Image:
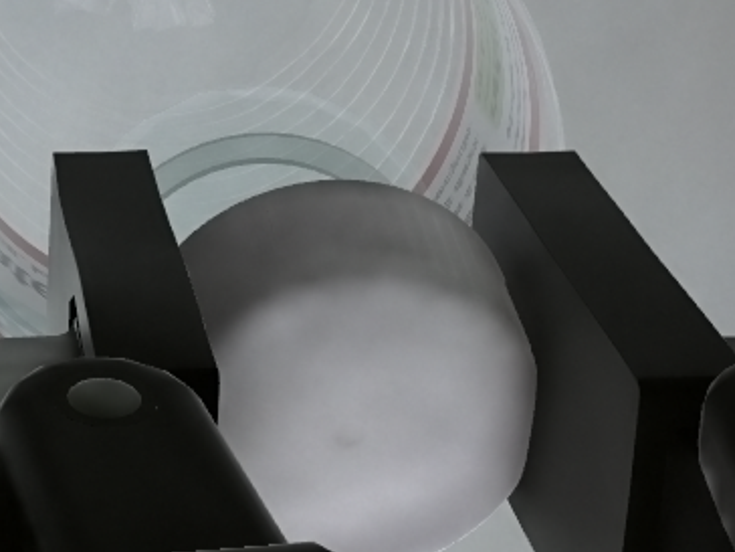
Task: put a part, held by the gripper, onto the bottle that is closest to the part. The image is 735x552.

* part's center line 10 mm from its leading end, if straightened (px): (339,396)
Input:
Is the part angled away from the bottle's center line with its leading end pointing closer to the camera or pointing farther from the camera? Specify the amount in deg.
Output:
14° closer
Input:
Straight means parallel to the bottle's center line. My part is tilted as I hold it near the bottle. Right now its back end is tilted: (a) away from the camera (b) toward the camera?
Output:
a
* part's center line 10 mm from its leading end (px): (347,425)
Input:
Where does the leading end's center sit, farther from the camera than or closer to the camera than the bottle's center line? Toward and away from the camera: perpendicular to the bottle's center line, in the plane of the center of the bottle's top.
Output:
closer
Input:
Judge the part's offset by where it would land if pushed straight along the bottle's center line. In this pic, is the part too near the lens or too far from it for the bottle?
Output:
Too near
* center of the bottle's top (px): (262,306)
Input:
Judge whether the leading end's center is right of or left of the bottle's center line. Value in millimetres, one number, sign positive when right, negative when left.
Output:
3.5
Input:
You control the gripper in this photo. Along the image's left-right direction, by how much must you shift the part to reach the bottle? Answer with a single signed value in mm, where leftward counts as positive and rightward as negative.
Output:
+3.5 mm
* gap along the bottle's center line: 14.5 mm
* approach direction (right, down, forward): [0.06, -0.26, 0.96]
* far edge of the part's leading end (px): (363,482)
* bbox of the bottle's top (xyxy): [86, 138, 439, 468]
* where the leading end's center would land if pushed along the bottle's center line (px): (299,271)
